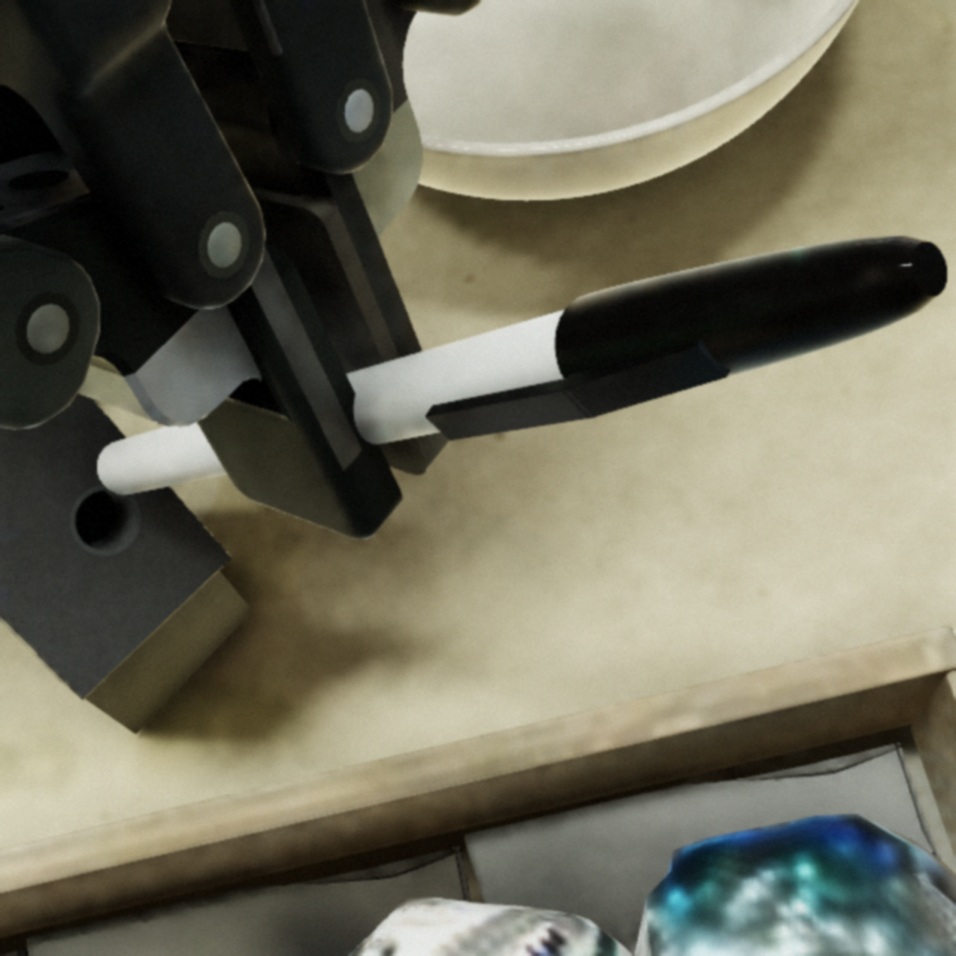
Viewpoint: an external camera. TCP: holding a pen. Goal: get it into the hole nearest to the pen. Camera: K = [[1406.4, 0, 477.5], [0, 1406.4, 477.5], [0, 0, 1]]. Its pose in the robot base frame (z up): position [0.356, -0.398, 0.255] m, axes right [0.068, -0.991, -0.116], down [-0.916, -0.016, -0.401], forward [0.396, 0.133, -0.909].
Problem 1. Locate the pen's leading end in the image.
(120, 468)
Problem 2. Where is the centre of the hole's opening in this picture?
(105, 520)
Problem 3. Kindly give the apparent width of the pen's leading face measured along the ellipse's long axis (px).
54 px
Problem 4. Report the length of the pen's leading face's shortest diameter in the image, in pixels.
52 px
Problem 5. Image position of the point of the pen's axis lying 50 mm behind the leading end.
(266, 432)
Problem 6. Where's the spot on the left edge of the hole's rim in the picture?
(75, 521)
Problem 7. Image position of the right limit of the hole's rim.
(135, 518)
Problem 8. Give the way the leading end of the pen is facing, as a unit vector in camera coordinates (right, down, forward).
[-0.56, 0.08, 0.82]
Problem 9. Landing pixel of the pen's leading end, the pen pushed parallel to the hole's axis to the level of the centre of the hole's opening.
(107, 465)
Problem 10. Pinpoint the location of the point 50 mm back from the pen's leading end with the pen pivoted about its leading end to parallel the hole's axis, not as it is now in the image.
(230, 490)
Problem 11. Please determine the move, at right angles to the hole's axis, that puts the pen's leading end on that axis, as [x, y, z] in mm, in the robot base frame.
[-7.6, 0.3, -3.6]
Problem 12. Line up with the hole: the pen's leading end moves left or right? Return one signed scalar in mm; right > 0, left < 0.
-0.5
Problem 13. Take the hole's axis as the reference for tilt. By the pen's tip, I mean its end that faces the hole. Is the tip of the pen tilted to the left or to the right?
The tip is tilted to the left.
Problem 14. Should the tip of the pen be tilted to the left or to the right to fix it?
The tip should be tilted to the right.
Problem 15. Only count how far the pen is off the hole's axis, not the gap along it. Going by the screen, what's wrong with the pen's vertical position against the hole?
It's high
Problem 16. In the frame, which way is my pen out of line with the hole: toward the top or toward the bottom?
top
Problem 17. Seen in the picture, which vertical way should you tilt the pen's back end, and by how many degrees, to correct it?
Down, 7.9°
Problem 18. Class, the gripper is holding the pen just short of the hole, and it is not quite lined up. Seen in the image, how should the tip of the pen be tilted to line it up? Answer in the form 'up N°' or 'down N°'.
up 7.9°
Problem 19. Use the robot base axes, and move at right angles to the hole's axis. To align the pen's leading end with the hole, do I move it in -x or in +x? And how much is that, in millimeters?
-x, 7.6 mm
